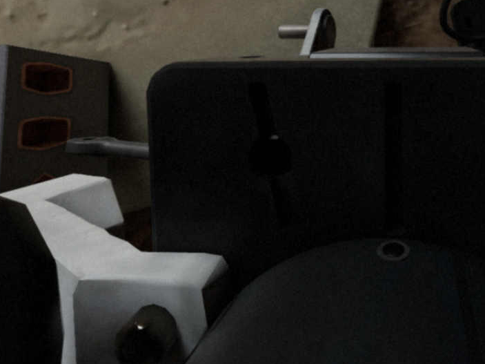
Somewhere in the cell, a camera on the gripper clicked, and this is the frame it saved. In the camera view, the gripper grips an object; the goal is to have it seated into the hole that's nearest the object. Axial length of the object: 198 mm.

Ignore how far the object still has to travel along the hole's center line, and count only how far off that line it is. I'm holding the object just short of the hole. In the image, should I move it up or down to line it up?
up
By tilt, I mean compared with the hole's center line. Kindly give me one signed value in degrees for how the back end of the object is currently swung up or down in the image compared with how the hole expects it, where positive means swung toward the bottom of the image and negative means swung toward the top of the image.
+8°
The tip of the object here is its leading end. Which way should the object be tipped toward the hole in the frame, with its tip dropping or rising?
dropping
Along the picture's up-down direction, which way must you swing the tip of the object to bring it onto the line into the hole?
Downward
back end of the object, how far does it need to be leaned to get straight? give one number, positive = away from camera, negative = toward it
+13°
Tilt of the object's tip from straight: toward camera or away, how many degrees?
Away, 13°
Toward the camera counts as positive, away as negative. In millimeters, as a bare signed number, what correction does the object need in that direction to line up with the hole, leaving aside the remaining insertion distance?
3.4
